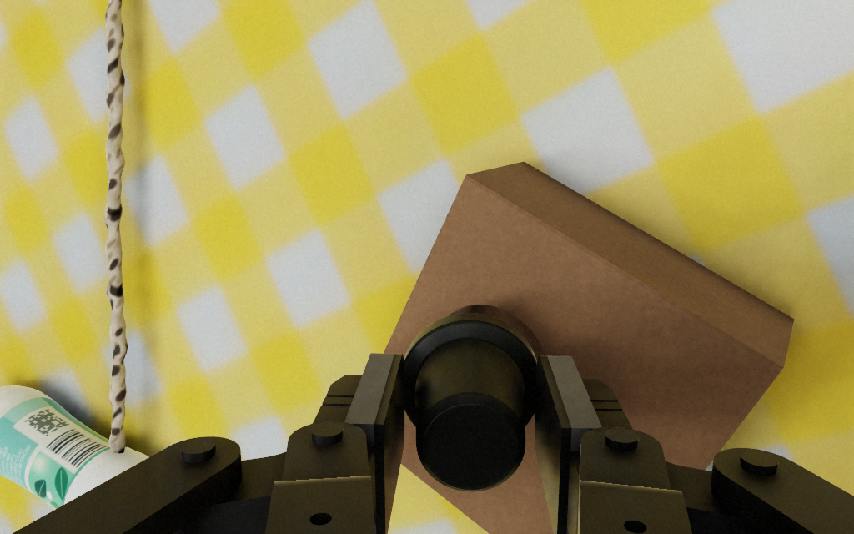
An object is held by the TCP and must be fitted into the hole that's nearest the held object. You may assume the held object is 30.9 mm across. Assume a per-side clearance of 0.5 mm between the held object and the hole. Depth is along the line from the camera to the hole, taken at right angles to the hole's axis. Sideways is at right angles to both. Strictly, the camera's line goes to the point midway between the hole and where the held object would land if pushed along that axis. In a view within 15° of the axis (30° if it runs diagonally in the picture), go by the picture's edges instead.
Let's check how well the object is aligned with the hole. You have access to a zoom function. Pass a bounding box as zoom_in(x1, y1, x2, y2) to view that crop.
zoom_in(310, 80, 730, 500)
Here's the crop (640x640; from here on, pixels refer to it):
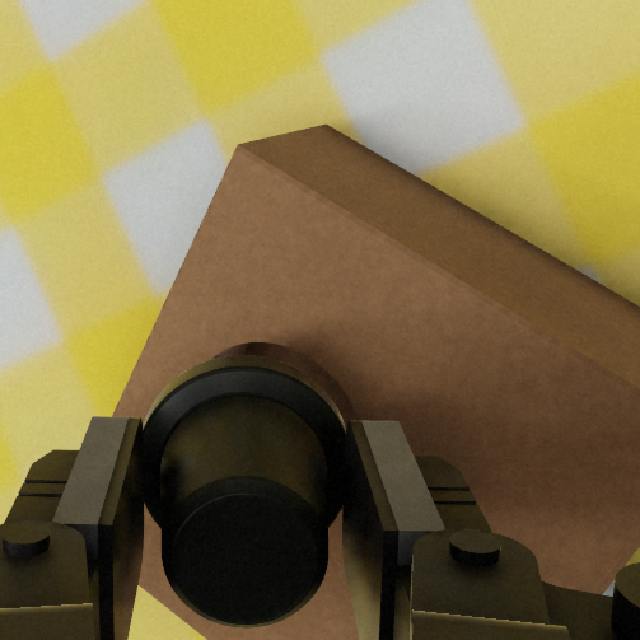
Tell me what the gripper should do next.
Tilt the object's back end 18 deg up in the image and 19 deg farther from the camera, pivoting on its leading end. Move the object 6.2 mm farther from the camera. Then guide it straight in.
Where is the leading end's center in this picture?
(243,451)
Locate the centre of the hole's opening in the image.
(269,435)
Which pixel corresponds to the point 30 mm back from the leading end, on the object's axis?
(245,547)
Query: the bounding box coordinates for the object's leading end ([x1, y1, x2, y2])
[140, 353, 348, 545]
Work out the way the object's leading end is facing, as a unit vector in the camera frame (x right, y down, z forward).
[0.05, -0.25, 0.97]
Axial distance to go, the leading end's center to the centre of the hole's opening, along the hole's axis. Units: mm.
18.8 mm
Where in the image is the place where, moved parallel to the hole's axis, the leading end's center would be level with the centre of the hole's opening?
(293,412)
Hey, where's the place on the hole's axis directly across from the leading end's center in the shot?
(218,475)
